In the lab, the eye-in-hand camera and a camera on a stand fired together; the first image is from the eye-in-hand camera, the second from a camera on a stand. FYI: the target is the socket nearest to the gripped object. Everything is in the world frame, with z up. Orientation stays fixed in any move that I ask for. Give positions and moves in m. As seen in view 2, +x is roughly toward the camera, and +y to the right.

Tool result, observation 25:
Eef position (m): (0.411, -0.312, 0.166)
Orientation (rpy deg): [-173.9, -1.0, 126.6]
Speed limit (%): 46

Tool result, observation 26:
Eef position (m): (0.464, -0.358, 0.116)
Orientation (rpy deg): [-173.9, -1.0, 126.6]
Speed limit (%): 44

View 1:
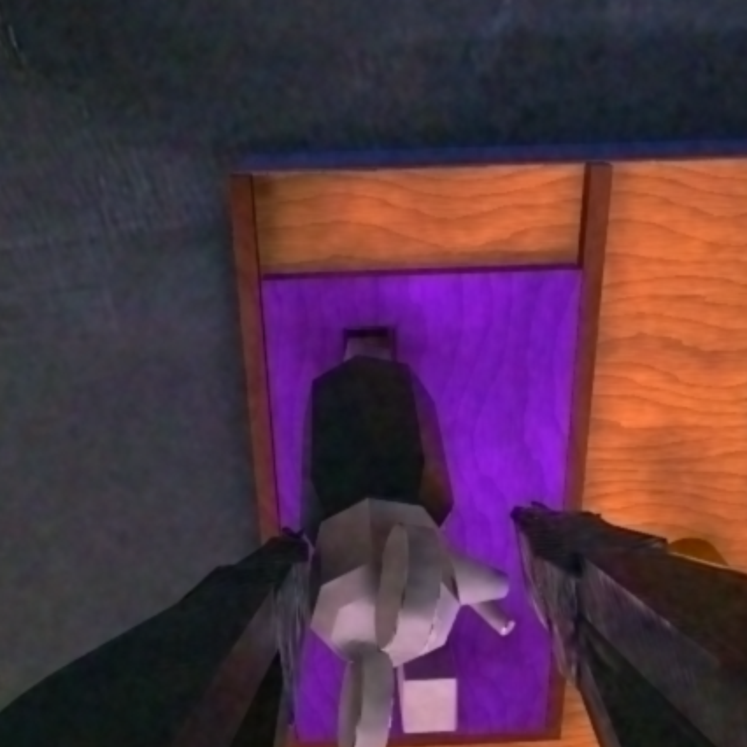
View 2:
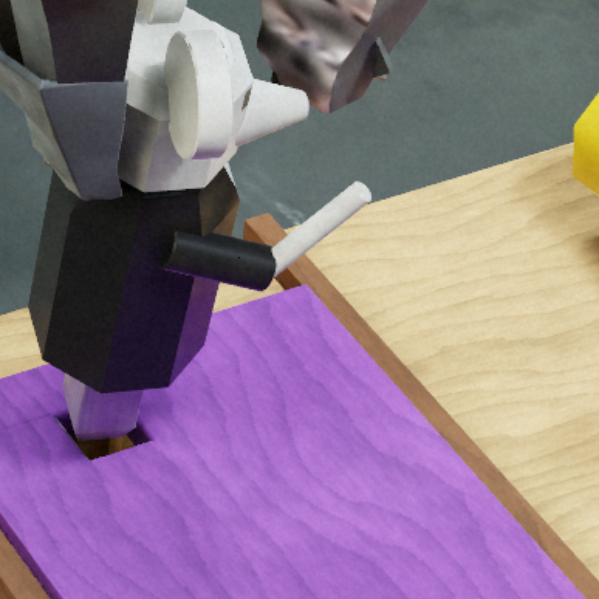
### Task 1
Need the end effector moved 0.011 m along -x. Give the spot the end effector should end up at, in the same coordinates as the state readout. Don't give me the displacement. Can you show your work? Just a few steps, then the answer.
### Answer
Now at (0.464, -0.358, 0.116)
Move by (-0.011, 0.000, 0.000)
x: 0.464 - 0.011 = 0.453
y: -0.358 + 0.000 = -0.358
z: 0.116 + 0.000 = 0.116
So: (0.453, -0.358, 0.116)

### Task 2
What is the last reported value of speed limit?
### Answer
44%

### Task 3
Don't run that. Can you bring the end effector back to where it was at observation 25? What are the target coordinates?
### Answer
(0.411, -0.312, 0.166)

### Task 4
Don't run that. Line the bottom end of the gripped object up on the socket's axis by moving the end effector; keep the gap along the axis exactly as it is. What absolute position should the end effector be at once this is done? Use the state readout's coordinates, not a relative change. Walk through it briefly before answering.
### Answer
Now at (0.464, -0.358, 0.116)
Move by (-0.001, 0.001, 0.000)
x: 0.464 - 0.001 = 0.463
y: -0.358 + 0.001 = -0.357
z: 0.116 + 0.000 = 0.116
So: (0.463, -0.357, 0.116)
